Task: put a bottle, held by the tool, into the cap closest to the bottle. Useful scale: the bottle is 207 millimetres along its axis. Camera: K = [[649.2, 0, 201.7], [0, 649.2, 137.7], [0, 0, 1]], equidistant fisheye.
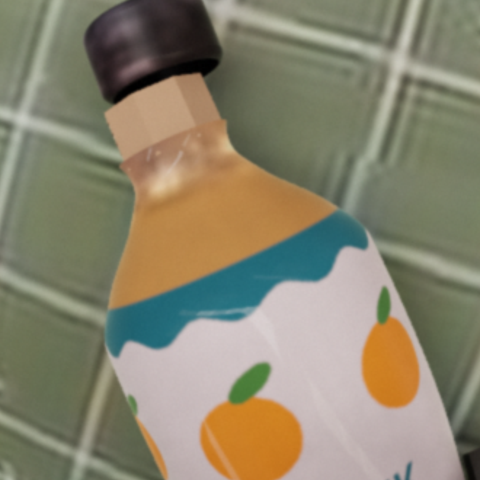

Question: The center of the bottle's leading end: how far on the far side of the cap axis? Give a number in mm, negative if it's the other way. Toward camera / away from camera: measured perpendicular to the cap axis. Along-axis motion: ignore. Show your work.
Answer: Leading end at [152, 97], cap at [166, 81]
Gap along the axis ≈ 2.6 mm
Pushed straight in, it lands at [148, 86]
Its miss has a component of 1.8 px toward the camera
Scale that way ≈ 0.94 px/mm
Offset = 1.8 / 0.94 = 1.9 mm
Final answer: -1.9
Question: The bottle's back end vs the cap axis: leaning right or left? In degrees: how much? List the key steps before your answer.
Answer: Leading end at [152, 97]
50 mm back along its center line: [241, 301]
If it were straight, that would be at [231, 305]
The difference has a component of 10.8 px right
At about 4.52 px/mm, that's 10.8 / 4.52 = 2.4 mm
Its back end leans asin(2.4 / 50) = 3° that way, so its leading end points left
Final answer: 3° right
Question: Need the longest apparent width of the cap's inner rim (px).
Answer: 113
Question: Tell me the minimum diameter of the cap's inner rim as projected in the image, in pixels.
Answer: 24
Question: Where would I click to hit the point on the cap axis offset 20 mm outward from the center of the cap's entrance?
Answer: [197, 163]
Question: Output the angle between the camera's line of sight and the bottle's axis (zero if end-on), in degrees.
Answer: 78
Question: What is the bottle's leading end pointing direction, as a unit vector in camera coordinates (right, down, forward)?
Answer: [-0.40, -0.91, 0.12]
